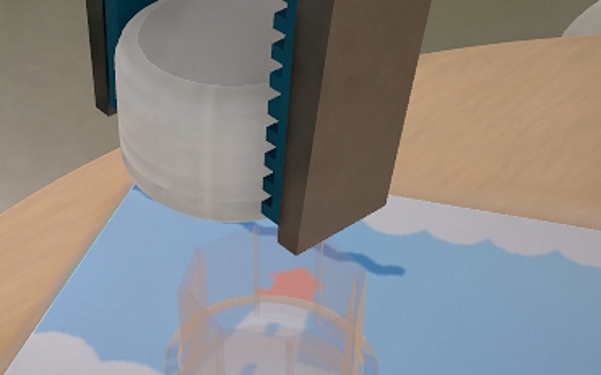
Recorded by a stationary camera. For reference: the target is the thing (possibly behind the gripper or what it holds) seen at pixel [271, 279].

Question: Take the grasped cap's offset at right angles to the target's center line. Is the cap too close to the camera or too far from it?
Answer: Too far

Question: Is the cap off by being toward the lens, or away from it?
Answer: Away from the lens, 13.4 mm.

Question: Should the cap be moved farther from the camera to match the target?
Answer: No

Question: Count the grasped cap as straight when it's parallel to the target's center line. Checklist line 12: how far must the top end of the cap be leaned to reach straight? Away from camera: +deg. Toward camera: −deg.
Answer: 5°

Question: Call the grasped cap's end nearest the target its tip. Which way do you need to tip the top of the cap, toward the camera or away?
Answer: away

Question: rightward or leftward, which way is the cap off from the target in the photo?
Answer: leftward

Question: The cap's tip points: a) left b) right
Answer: a

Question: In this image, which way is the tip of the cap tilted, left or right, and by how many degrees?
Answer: Left, 2 degrees
